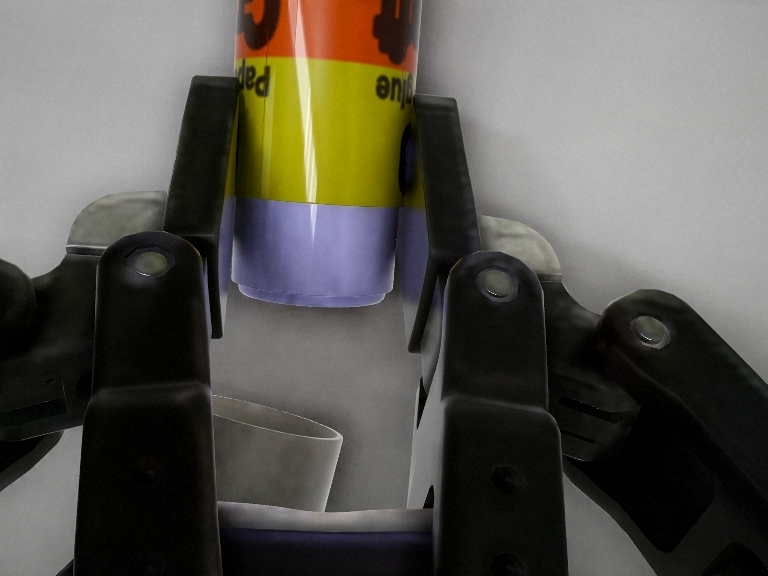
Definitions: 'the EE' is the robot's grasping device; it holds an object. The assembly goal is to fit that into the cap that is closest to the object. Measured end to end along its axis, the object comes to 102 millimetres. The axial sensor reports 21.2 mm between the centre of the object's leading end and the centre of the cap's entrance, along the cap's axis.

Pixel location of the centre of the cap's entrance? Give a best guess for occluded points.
x=258, y=414
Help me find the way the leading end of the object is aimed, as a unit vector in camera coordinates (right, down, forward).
[-0.07, 0.99, 0.14]
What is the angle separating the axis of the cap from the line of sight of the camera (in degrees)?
83
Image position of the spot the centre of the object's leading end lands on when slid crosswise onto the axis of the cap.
x=292, y=289
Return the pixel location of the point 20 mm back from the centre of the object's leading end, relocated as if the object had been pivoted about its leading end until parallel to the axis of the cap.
x=343, y=181
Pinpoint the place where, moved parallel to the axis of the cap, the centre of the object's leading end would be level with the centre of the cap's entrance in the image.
x=278, y=418
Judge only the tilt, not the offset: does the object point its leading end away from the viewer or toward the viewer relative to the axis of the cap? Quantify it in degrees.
10 degrees away
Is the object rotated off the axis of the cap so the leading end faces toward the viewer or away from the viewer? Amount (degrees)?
10 degrees away
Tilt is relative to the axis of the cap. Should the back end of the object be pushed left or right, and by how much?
Right, 12°
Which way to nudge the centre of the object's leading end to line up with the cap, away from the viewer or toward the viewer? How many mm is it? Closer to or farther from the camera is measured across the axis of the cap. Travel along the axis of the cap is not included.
1.5 mm toward
